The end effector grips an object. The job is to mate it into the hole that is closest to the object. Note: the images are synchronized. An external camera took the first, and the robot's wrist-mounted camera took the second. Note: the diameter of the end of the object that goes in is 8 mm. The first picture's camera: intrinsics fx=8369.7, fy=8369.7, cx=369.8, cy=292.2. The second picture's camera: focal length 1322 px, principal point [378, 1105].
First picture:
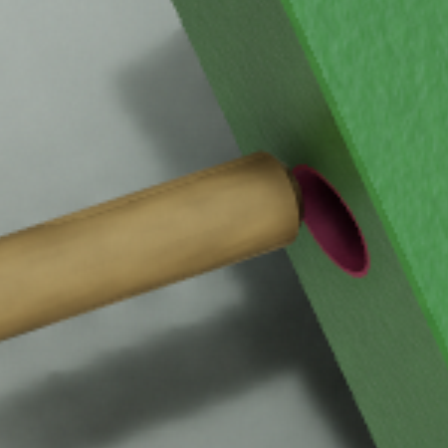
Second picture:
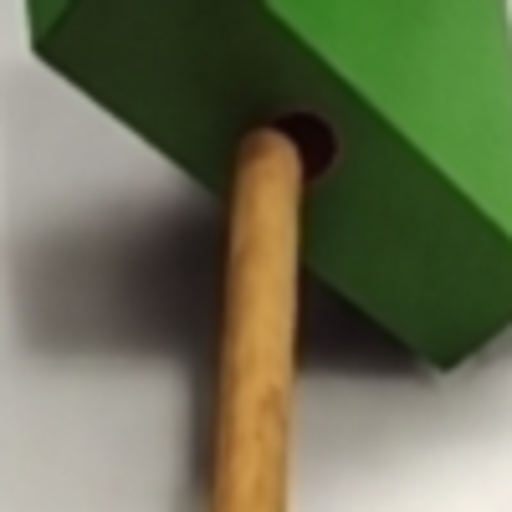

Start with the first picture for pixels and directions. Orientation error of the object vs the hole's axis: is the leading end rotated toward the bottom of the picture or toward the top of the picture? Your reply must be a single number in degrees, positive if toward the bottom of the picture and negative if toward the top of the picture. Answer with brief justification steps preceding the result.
Leading end at [286, 193]
10 mm back along its center line: [179, 229]
If it were straight, that would be at [187, 255]
The difference has a component of 26.0 px toward the top of the picture
At about 12.47 px/mm, that's 26.0 / 12.47 = 2.1 mm
Its rear end leans asin(2.1 / 10) = 12° that way, so its leading end points toward the bottom of the picture
So: 12
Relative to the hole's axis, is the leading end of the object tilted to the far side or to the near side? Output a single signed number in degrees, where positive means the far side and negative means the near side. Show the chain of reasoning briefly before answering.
If it were straight, the object would be seen about 70° from end-on
It's seen about 65° from end-on
Its rear end leans 70 - 65 = 5° to the near side, so its leading end points to the far side
So: 5
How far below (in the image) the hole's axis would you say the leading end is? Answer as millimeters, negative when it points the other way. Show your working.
Leading end at [286, 193], hole at [330, 221]
Gap along the axis ≈ 1.5 mm
Pushed straight in, it lands at [301, 184]
Its miss has a component of 46.2 px toward the top of the picture
Scale that way ≈ 12.39 px/mm
Offset = 46.2 / 12.39 = 3.7 mm
So: -3.7
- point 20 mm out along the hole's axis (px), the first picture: [130, 344]
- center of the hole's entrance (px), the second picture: [297, 149]
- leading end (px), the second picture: [267, 157]
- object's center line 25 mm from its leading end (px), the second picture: [260, 300]
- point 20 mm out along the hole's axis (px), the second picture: [319, 286]
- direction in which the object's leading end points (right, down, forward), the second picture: [0.00, -0.93, 0.37]
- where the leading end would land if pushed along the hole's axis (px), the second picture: [266, 147]
